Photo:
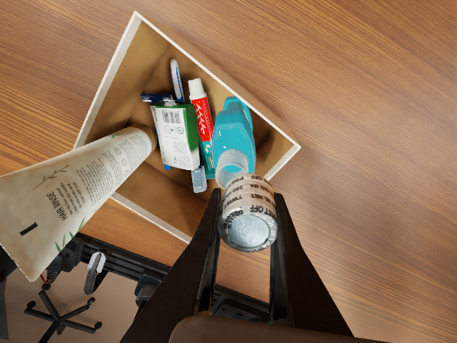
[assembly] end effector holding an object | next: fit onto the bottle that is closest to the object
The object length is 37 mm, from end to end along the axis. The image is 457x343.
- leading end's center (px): (248, 192)
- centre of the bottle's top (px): (231, 178)
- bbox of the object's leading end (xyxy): [225, 171, 272, 211]
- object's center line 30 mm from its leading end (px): (247, 223)
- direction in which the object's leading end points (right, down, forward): [0.10, -0.45, 0.89]
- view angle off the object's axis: 33°
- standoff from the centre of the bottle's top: 17 mm
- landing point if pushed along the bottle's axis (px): (248, 180)
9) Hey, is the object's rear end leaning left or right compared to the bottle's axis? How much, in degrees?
left, 2°
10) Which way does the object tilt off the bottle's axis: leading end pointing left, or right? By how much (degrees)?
right, 2°
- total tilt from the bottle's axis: 2°
